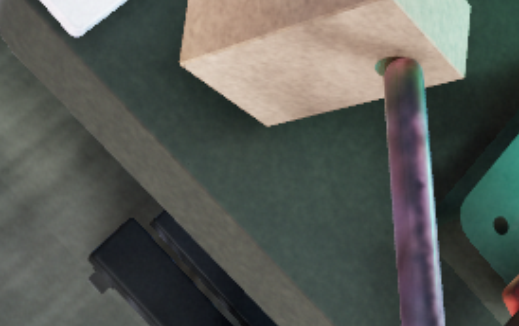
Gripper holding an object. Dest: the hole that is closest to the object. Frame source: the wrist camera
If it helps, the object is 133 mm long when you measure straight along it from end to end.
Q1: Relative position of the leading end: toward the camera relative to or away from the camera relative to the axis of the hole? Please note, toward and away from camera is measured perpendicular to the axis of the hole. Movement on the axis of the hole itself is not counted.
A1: toward
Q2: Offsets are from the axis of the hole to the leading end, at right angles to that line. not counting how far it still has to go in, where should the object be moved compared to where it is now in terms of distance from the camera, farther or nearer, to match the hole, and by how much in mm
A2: farther, 4.8 mm
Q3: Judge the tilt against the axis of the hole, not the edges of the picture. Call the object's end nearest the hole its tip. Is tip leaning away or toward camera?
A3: away
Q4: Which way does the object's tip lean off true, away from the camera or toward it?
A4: Away
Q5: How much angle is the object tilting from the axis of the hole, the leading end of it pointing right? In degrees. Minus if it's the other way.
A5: -8.9
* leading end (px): [402, 66]
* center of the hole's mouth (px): [396, 67]
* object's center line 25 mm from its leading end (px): [410, 164]
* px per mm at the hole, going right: 4.2
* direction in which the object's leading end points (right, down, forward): [-0.03, -0.97, 0.23]
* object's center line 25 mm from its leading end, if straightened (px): [392, 167]
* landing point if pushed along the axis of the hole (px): [403, 57]
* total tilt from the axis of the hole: 9.7°
